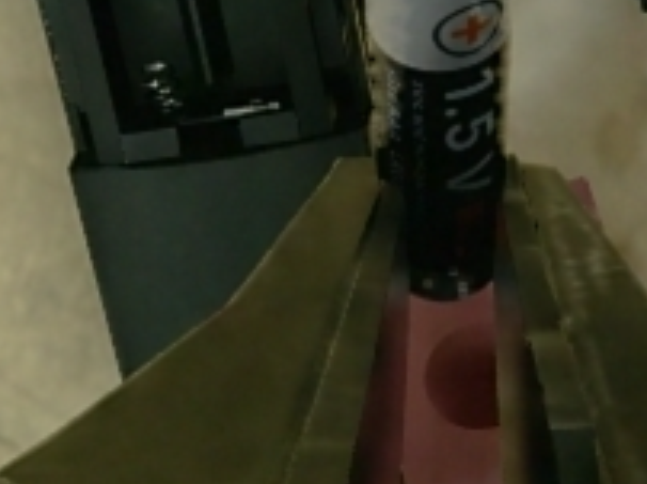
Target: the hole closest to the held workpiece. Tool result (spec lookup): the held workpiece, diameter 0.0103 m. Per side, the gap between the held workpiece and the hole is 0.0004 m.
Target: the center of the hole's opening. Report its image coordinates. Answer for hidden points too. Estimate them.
(481, 374)

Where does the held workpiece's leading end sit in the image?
(443, 250)

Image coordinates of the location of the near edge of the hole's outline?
(497, 426)

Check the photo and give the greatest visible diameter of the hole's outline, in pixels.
117 px

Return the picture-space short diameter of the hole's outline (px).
105 px

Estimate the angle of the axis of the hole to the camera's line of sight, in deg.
28.1°

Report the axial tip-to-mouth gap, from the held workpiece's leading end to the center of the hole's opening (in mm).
23.1 mm

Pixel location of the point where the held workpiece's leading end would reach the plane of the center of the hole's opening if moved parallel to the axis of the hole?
(481, 377)

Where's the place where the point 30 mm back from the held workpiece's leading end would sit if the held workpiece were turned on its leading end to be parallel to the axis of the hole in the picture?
(378, 34)

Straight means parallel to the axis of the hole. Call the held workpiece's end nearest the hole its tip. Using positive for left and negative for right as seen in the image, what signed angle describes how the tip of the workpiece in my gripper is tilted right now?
8.0°

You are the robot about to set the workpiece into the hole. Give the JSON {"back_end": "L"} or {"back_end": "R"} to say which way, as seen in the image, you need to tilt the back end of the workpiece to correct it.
{"back_end": "L"}

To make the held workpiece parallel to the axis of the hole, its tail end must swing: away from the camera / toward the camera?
Away

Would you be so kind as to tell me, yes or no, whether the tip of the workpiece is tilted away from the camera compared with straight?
Yes

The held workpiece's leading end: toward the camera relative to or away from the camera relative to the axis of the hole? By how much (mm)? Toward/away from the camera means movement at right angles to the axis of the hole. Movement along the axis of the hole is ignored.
Toward, 0.3 mm

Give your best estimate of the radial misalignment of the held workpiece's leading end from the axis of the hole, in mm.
0.3 mm
